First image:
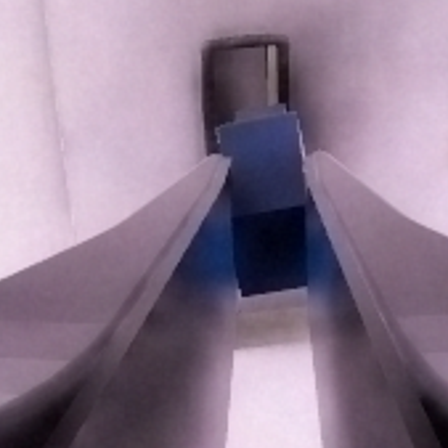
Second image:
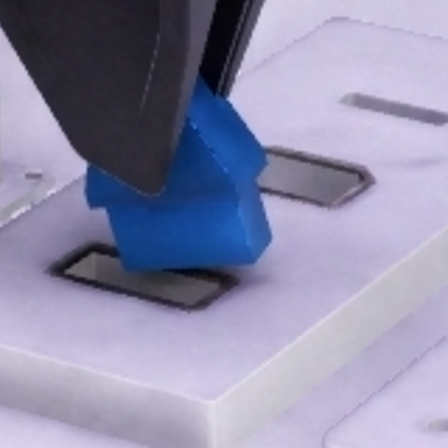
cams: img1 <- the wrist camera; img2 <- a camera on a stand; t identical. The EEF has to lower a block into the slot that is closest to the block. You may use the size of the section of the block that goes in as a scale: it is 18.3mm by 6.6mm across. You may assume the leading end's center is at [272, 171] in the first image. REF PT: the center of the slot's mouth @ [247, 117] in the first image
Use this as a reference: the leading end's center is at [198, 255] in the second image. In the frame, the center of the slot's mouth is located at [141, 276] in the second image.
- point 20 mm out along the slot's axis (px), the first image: [270, 196]
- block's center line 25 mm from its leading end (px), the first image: [273, 248]
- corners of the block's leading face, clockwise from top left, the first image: [234, 111], [284, 102], [308, 229], [261, 237]
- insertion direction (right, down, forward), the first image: [-0.13, -0.39, 0.91]
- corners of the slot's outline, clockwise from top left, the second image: [55, 271], [92, 246], [227, 280], [192, 306]
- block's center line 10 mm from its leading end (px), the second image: [177, 184]
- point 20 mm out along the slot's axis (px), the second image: [138, 129]
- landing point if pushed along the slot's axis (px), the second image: [198, 279]
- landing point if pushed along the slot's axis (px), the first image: [268, 159]

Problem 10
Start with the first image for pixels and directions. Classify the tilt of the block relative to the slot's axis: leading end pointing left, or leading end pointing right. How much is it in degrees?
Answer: right, 5.3°

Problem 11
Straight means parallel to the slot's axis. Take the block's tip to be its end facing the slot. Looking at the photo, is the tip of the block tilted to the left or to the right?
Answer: To the right.

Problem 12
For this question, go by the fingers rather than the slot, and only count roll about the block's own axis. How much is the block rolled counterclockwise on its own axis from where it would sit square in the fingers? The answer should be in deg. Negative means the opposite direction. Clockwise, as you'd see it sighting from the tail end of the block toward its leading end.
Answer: 8.9

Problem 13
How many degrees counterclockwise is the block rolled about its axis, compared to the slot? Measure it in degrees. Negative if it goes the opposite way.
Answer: 8.6

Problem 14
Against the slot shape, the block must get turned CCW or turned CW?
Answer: CW

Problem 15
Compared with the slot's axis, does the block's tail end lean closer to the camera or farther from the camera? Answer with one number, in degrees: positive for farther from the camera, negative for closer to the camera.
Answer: -13.3

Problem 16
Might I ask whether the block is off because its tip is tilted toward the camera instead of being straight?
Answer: No

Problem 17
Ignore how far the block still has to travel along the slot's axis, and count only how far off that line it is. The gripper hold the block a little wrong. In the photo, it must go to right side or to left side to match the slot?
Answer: Left side

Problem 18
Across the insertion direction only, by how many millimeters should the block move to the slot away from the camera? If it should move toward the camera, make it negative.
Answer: -7.2 mm

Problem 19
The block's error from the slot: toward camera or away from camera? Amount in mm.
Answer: Away from camera, 7.2 mm.

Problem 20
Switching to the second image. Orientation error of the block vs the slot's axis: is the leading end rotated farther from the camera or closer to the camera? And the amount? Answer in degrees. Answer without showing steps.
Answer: farther, 0.7°
